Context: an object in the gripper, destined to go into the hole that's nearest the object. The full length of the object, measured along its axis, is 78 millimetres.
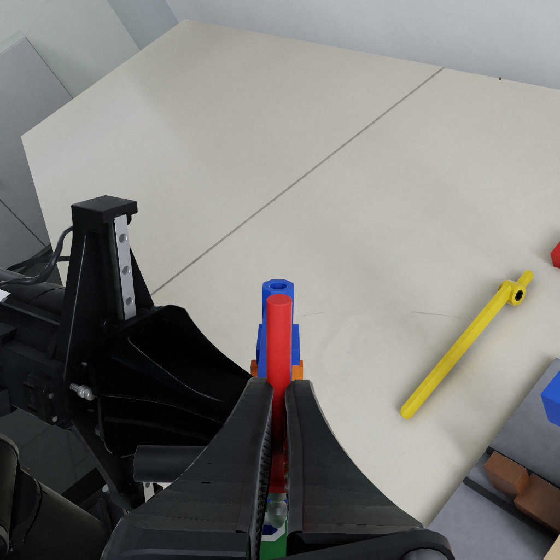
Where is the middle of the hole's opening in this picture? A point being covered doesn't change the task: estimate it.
(267, 526)
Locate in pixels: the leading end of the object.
(277, 524)
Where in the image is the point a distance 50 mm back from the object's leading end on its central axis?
(278, 391)
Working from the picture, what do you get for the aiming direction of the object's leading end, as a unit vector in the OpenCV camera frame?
[-0.01, 0.90, 0.43]
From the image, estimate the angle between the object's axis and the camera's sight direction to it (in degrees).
41°
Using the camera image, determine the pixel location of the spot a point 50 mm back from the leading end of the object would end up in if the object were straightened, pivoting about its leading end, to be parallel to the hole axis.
(279, 390)
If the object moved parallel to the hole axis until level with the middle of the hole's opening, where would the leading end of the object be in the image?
(277, 531)
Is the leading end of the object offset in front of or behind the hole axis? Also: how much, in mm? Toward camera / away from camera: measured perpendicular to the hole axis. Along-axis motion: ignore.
in front, 1.7 mm
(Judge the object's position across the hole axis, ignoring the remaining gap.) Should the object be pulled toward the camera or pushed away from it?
pushed
